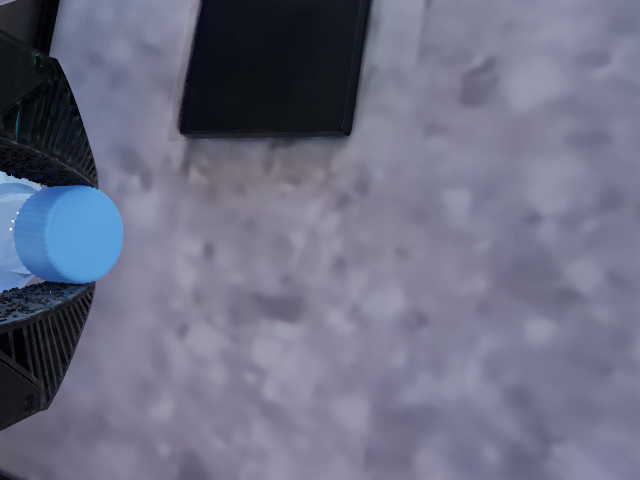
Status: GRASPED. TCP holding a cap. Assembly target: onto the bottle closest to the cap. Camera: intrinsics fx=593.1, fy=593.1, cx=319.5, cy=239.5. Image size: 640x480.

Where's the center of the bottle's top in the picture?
(32,234)
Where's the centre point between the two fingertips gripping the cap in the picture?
(79,234)
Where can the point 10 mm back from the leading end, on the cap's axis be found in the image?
(79,234)
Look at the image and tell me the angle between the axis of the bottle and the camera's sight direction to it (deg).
33°
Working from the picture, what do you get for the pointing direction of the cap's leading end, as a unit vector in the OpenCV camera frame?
[-0.88, -0.02, 0.47]
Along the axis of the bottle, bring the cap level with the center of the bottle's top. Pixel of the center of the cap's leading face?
(47,233)
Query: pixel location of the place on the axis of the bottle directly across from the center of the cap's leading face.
(42,235)
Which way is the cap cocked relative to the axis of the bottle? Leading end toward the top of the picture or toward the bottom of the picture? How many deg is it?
down, 4°
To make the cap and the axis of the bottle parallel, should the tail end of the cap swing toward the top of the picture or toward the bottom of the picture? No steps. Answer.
down
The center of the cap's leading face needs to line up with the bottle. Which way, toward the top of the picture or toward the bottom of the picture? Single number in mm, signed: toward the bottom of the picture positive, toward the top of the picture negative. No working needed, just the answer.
1
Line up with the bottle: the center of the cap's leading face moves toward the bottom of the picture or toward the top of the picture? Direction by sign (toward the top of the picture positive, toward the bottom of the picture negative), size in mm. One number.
-1
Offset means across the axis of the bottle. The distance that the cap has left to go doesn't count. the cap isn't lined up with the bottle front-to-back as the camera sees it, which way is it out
back, away from the camera
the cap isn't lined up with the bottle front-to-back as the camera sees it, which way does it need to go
forward, toward the camera
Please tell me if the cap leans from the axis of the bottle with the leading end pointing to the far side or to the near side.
near side
